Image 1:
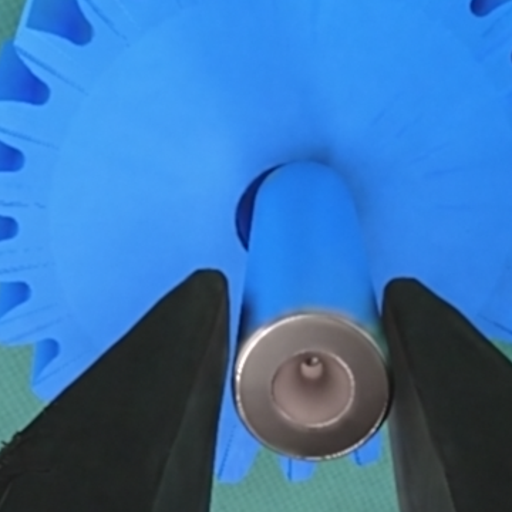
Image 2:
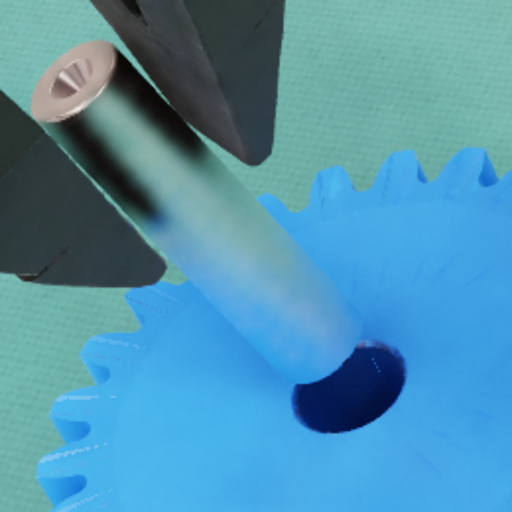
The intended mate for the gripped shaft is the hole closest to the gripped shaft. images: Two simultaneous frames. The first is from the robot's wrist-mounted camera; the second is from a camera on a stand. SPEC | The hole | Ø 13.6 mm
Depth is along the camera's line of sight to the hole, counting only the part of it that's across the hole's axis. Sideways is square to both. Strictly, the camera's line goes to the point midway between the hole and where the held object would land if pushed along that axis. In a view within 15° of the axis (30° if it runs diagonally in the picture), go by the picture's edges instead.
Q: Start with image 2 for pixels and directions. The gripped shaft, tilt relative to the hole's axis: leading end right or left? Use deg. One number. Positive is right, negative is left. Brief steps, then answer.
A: Leading end at (322, 345)
50 mm back along its center line: (71, 78)
If it were straight, that would be at (165, 43)
The difference has a component of 99.9 px left
At about 9.1 px/mm, that's 99.9 / 9.1 = 11.0 mm
Its rear end leans asin(11.0 / 50) = 13° that way, so its leading end points right
=> 13
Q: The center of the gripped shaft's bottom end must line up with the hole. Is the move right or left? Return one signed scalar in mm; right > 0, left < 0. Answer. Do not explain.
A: 0.6
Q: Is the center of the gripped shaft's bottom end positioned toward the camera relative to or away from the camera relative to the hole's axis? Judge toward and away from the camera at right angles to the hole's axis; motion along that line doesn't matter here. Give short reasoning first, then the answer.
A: Image 2: leading end at (322, 345), hole at (349, 386)
Image 1: leading end at (304, 208), hole at (292, 216)
Let g be the gap along the axis, d the offset away from image 2's camera, and s the offset to the right in image 2
s ≈ -0.6 mm
In image 2 it looks 5.8 mm out along the axis: 0.74 g + 0.67 d = 5.8
In image 1 it looks -0.3 mm out along the axis: 0.44 g - 0.67 d + 0.59 s = -0.3
Solving: g = 5.0 mm, d = 3.2 mm
=> Away
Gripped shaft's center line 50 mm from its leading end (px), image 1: (312, 388)
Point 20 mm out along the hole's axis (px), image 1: (326, 291)
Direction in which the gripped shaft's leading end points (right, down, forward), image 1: [0.03, -0.17, 0.99]
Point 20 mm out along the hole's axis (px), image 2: (290, 272)
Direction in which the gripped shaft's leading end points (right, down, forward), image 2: [0.52, 0.63, 0.57]
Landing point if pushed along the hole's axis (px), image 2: (336, 372)
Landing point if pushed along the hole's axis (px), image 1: (296, 193)
